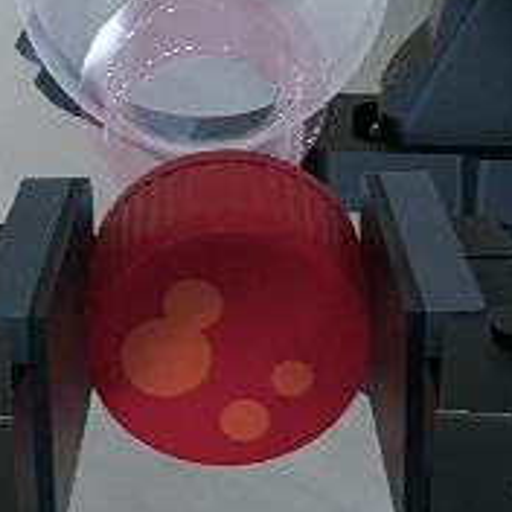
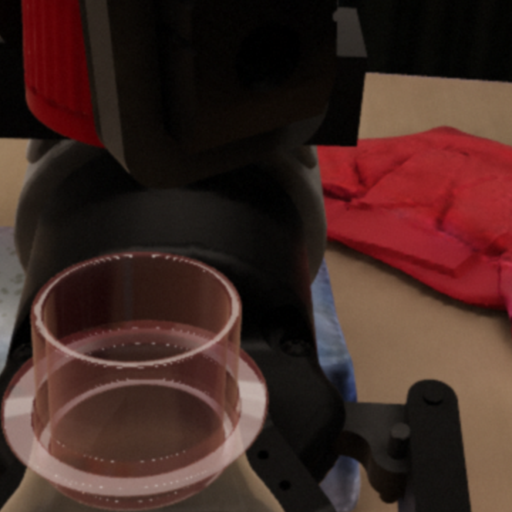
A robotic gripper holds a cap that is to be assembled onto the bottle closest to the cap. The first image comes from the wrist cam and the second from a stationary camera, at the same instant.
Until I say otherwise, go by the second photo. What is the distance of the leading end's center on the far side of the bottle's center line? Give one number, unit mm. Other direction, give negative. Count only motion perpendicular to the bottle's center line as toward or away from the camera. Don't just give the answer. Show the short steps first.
The second photo: leading end at (163, 96), bottle at (138, 303)
The first photo: leading end at (226, 272), bottle at (203, 138)
Let g be the gap along the axis, d the offset away from the second photo's camera, and s the offset to the right in the second photo
s ≈ 3.2 mm
In the second photo it looks 23.2 mm out along the axis: 0.82 g + 0.57 d - 0.01 s = 23.2
In the first photo it looks 1.7 mm across the axis (right is positive): 0.9 d - 0.44 s = 1.7
Solving: g = 25.9 mm, d = 3.5 mm
Final answer: 3.5
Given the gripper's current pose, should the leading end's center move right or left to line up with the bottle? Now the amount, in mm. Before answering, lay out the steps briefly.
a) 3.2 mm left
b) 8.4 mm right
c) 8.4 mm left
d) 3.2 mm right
Leading end at (163, 96), bottle at (138, 303)
Gap along the axis ≈ 25.9 mm
Pushed straight on, it lands at (164, 286)
Its miss has a component of 26.5 px right
Scale that way ≈ 8.35 px/mm
Offset = 26.5 / 8.35 = 3.2 mm
Final answer: a
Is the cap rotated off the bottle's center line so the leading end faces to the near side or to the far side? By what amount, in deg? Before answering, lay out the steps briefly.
Leading end at (163, 96)
10 mm back along its center line: (164, 12)
If it were straight, that would be at (163, 11)
The difference has a component of 0.4 px to the near side
At about 3.03 px/mm, that's 0.4 / 3.03 = 0.1 mm
Its back end leans asin(0.1 / 10) = 1° that way, so its leading end points to the far side
Final answer: 1° to the far side
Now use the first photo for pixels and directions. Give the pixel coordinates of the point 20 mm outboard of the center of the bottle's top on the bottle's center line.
(207, 212)
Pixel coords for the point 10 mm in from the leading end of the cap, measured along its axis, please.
(228, 320)
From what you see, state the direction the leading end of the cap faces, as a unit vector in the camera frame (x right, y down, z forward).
[0.00, -0.34, 0.94]
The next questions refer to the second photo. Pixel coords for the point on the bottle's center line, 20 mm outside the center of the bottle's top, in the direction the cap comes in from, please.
(135, 156)
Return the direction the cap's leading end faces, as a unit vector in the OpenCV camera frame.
[-0.12, 0.87, 0.47]
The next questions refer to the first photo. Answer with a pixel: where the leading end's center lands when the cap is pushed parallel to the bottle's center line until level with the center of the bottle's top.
(219, 170)
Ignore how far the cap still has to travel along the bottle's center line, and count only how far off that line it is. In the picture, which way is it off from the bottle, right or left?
right
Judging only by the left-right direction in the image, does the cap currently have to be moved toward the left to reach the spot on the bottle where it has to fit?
Yes
